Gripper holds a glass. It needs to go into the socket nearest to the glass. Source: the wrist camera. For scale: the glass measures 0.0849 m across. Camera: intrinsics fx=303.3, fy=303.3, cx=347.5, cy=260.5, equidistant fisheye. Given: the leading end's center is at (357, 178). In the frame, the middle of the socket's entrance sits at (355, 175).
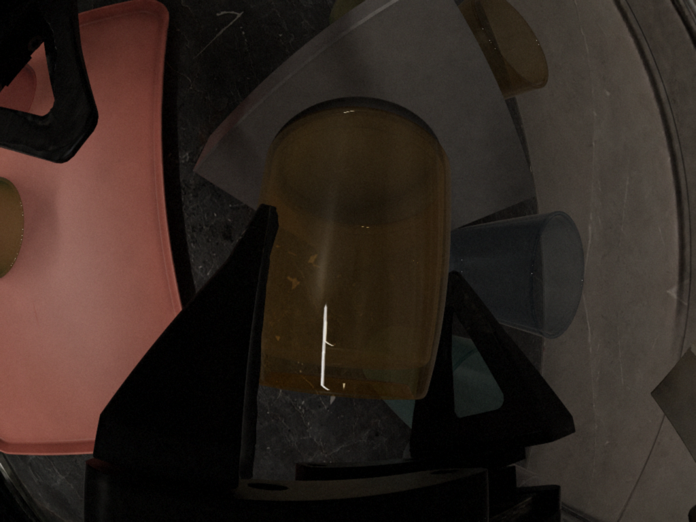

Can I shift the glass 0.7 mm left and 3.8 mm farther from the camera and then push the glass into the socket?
No. Swing the glass's tail end 5.6 degrees right and 7.2 degrees closer to the camera, pivoting on its leading end. Then make that move, and guide it straight in.
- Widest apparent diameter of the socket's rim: 176 px
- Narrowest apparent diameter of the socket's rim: 132 px
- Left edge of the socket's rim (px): (269, 180)
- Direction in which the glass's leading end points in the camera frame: [0.08, -0.91, 0.41]
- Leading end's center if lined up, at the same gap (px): (356, 184)
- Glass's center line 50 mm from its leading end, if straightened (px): (361, 274)
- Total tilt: 9.1 degrees
